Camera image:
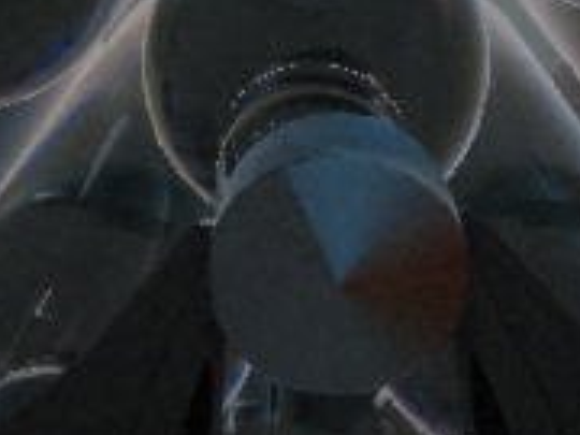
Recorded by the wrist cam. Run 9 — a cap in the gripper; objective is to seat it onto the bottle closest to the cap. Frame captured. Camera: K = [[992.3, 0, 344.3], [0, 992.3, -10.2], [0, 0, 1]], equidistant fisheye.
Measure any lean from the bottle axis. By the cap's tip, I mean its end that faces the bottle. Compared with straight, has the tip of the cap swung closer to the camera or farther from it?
farther

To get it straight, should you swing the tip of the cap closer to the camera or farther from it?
closer

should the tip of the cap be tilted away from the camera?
no

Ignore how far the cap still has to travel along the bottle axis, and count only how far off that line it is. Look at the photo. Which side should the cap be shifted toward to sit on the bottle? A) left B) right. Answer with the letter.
A
